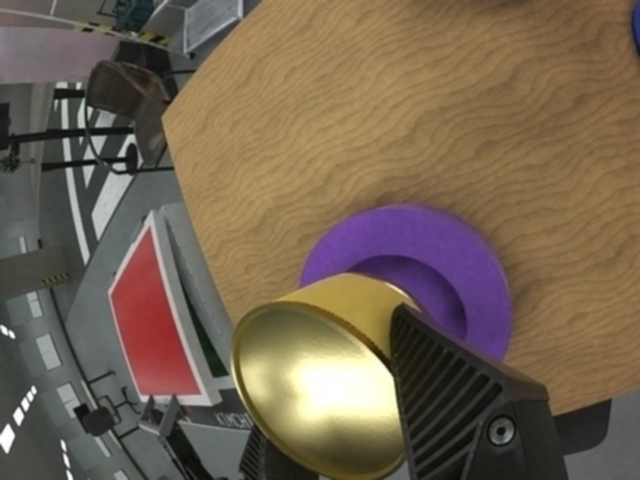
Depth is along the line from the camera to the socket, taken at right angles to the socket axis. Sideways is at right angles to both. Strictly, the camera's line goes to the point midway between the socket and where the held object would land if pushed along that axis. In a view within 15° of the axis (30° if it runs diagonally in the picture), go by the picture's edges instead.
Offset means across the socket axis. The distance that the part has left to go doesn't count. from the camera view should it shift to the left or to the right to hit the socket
to the right

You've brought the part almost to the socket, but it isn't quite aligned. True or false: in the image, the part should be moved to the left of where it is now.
False

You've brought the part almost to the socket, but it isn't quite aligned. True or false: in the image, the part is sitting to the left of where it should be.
True

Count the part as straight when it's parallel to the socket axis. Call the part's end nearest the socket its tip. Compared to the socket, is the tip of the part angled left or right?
Right.

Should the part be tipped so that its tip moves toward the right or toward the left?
Its tip should move toward the left.
